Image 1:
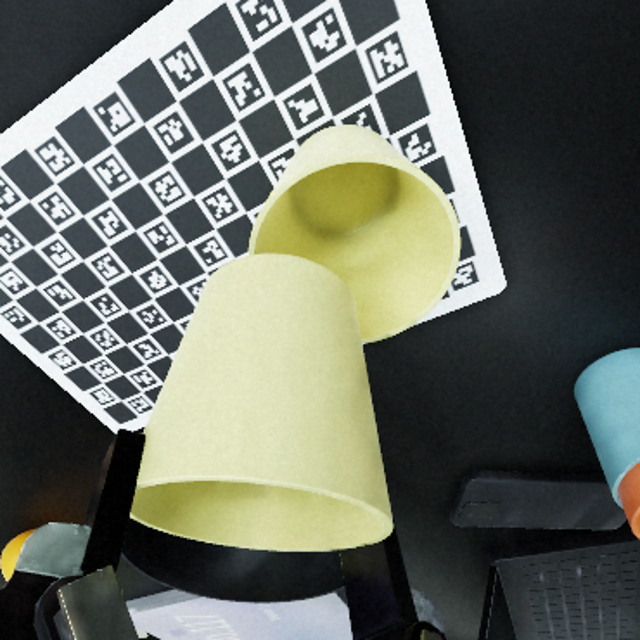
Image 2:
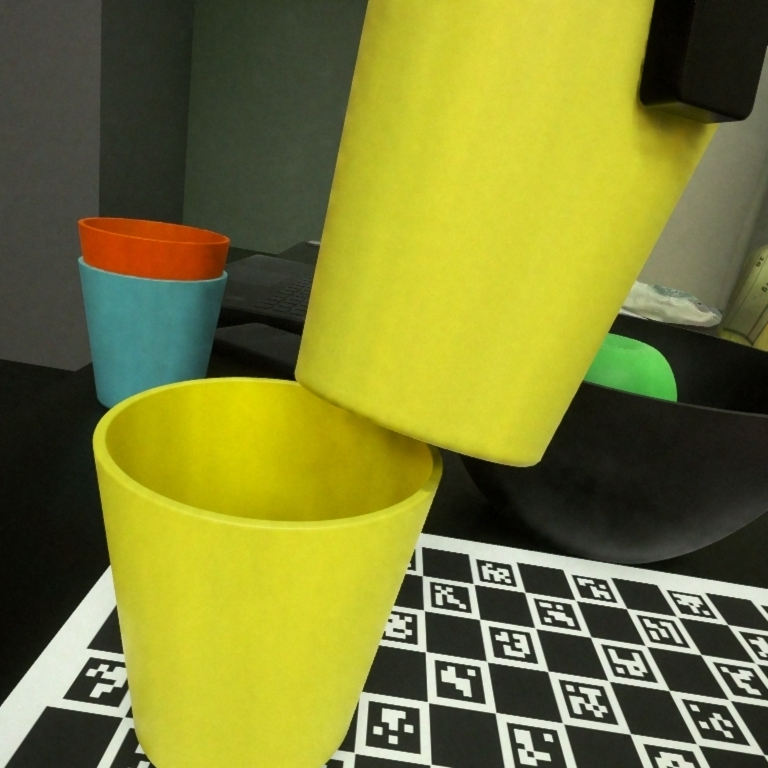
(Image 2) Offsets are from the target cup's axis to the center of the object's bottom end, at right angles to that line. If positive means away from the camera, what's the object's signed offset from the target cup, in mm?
-1.9 mm
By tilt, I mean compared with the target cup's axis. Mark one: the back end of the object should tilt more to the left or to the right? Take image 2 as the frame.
left
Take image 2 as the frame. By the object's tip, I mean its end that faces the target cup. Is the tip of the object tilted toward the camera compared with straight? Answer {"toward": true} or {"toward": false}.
{"toward": true}
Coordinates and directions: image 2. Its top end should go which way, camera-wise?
Toward the camera.
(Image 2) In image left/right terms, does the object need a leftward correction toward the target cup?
Yes
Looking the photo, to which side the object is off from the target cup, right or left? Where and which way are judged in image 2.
Right
